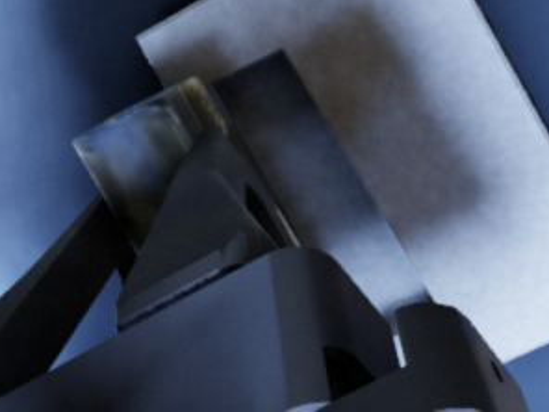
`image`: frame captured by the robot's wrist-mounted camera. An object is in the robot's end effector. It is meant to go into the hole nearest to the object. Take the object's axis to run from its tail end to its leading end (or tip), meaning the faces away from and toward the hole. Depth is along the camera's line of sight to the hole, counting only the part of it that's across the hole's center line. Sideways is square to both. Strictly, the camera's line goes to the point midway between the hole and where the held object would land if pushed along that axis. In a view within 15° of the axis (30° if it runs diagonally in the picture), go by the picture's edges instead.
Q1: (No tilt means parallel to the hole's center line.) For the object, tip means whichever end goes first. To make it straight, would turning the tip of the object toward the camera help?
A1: Yes
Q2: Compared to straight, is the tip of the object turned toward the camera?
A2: No
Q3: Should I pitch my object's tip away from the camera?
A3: No.
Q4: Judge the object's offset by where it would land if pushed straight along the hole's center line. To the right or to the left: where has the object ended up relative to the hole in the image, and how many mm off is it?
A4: To the left, 13 mm
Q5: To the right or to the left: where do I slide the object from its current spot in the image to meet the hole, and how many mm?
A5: To the right, 13 mm
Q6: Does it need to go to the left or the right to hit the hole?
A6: right
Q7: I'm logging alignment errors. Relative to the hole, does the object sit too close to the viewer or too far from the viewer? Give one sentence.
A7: It sits too far from the viewer.
